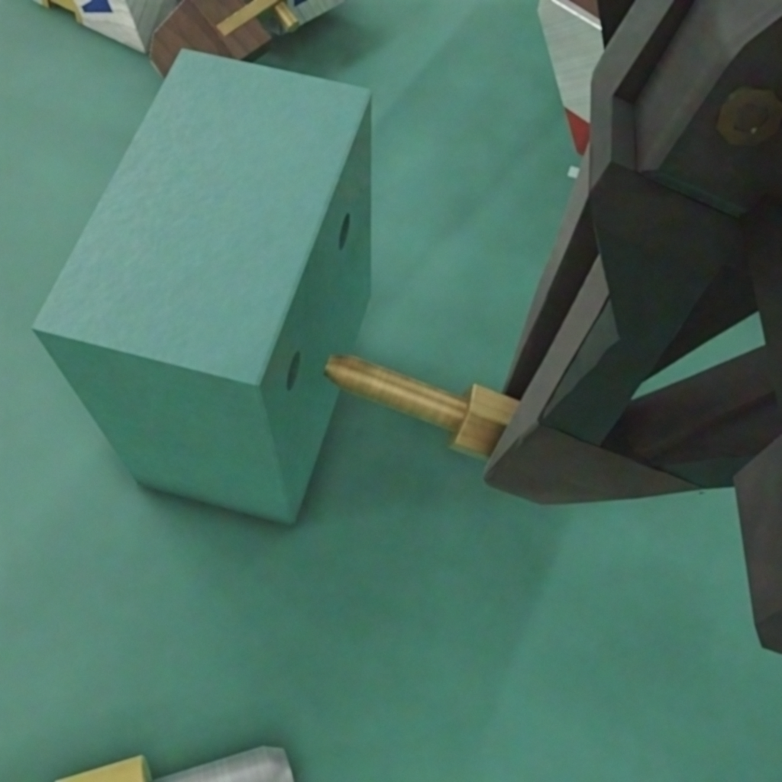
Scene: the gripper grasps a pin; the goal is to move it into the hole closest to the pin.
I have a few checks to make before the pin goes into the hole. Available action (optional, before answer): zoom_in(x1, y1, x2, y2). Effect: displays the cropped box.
zoom_in(240, 210, 540, 510)
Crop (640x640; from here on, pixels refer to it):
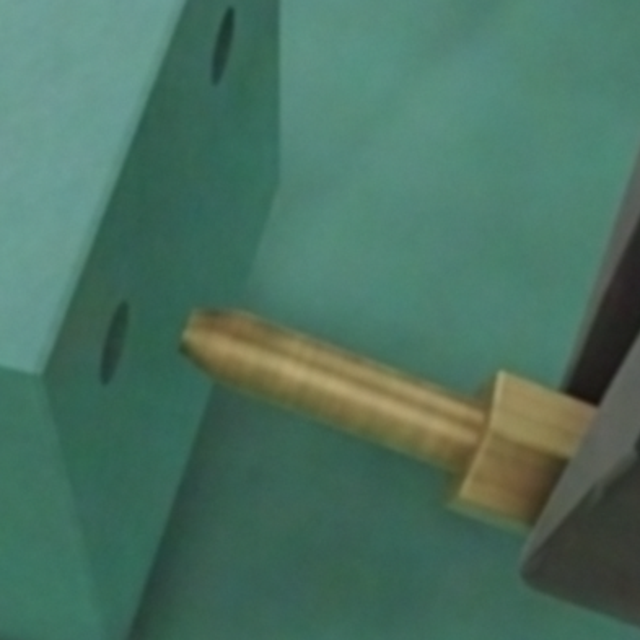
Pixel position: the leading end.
[185, 330]
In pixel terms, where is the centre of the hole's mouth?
[114, 343]
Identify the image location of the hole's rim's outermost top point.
[125, 299]
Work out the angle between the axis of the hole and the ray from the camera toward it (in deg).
77.7°
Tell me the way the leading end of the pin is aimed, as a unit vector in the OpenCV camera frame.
[-0.93, -0.35, -0.12]
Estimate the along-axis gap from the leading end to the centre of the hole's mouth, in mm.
4.9 mm
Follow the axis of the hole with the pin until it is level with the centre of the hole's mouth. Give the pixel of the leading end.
[126, 315]
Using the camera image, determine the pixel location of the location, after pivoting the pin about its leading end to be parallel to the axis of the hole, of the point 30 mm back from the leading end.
[555, 422]
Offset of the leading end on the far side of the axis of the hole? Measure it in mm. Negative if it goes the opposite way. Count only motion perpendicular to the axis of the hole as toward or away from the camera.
+1.6
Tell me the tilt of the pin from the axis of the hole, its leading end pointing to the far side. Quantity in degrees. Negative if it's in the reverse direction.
-12.4
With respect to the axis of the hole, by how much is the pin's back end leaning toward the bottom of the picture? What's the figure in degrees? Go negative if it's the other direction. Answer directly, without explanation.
+6.7
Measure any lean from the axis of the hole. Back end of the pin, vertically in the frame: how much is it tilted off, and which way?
6.7°, down
